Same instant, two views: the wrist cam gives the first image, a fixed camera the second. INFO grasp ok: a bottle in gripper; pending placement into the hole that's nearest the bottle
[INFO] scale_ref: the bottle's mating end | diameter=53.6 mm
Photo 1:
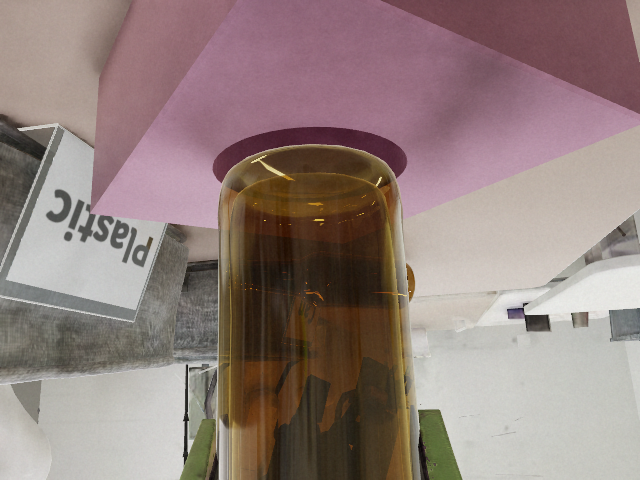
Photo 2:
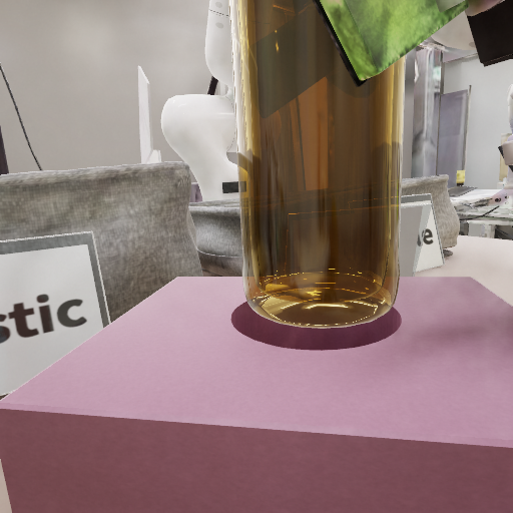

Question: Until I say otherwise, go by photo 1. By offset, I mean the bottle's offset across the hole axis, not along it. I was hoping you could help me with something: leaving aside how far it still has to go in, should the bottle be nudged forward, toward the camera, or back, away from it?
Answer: back

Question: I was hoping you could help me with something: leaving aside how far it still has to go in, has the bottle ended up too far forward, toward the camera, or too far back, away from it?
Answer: forward

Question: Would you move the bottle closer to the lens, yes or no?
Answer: No
